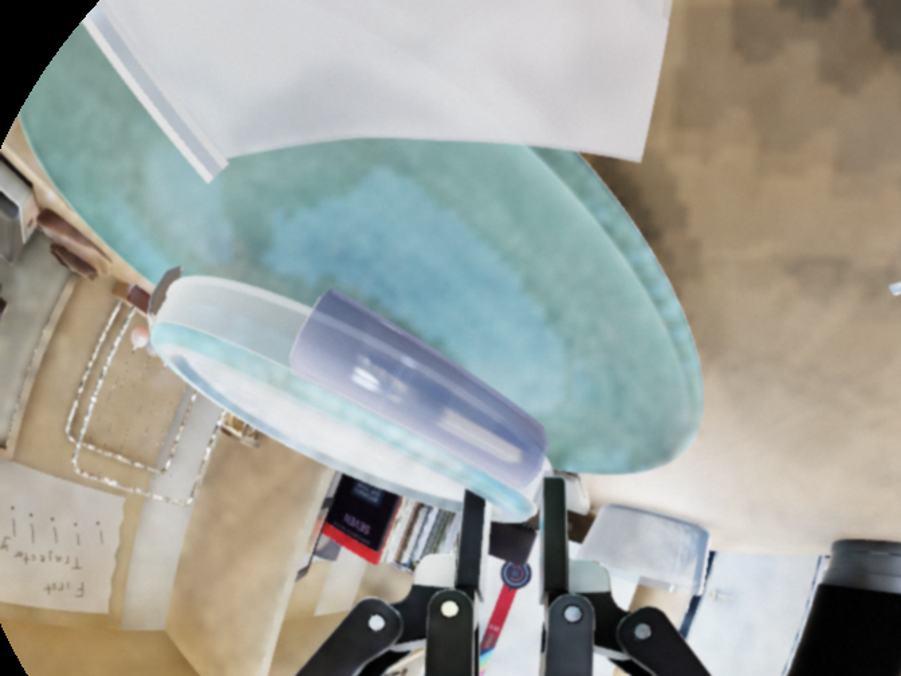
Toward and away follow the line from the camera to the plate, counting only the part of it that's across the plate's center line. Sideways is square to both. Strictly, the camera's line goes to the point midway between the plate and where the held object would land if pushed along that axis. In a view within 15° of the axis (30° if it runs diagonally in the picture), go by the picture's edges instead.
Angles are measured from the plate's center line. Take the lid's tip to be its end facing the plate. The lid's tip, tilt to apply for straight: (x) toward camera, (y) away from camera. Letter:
x

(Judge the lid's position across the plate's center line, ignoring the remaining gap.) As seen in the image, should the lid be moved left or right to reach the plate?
Left

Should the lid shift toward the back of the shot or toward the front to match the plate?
Toward the front
